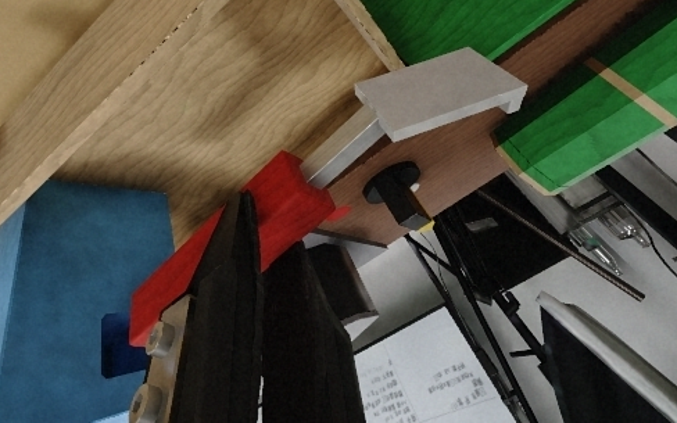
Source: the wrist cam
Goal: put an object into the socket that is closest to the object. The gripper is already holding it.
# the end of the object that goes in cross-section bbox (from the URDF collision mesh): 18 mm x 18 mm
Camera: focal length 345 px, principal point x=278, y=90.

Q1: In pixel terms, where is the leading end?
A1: x=151, y=320
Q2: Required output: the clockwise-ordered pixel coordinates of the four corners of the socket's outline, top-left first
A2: x=101, y=314, x=151, y=308, x=156, y=366, x=101, y=380
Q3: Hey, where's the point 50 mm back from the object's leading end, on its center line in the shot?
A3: x=240, y=239
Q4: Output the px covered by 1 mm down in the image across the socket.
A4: 2.7
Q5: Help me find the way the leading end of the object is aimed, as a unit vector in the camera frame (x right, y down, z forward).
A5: [-0.67, 0.69, 0.26]
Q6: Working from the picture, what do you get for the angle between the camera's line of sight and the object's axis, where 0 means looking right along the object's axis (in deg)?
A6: 40 degrees
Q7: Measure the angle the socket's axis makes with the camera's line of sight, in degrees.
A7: 31 degrees
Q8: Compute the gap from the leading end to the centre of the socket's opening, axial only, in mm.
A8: 23.8 mm
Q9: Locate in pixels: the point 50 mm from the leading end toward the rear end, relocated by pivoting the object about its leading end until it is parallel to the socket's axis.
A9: x=233, y=247
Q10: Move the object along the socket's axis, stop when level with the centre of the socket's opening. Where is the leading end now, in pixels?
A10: x=120, y=348
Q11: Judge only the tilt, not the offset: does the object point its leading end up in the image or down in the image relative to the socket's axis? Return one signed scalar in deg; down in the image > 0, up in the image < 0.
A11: 0
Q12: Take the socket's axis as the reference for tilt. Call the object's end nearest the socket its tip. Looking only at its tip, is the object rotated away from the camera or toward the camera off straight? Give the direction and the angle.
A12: Toward the camera, 6°
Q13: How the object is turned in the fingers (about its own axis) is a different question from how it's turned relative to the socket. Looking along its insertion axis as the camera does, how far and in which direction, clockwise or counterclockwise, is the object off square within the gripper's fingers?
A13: It's 12° counterclockwise off square in the fingers.
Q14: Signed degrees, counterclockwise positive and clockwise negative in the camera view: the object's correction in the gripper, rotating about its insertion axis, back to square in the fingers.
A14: -12°
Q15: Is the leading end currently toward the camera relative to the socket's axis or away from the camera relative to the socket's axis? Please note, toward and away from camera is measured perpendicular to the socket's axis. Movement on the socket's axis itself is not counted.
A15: toward
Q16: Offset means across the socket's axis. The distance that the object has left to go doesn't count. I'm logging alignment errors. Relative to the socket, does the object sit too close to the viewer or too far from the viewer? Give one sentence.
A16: It sits too close to the viewer.
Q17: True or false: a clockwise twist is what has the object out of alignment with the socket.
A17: True
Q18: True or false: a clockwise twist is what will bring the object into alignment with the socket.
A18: False
